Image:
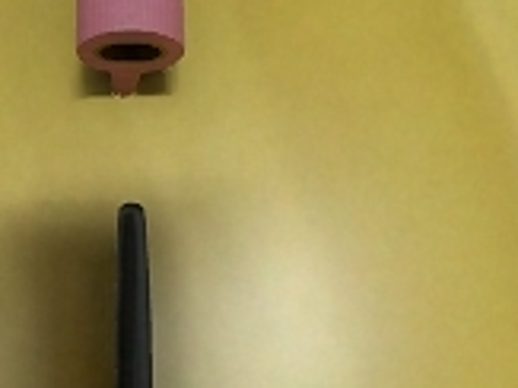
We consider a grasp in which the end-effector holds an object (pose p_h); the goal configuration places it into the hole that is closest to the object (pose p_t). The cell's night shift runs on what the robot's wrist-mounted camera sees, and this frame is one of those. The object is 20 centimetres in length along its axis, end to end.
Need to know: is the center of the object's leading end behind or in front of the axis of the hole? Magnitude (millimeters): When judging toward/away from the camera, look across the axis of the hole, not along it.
8 mm behind

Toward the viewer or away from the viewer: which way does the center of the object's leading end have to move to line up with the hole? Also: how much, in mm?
8 mm toward

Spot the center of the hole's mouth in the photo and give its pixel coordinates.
(130, 52)

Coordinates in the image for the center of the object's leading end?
(131, 202)

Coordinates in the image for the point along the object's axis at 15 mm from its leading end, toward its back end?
(131, 290)

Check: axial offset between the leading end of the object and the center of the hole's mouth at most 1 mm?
No

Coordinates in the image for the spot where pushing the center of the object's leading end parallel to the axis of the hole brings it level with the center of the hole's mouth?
(130, 71)
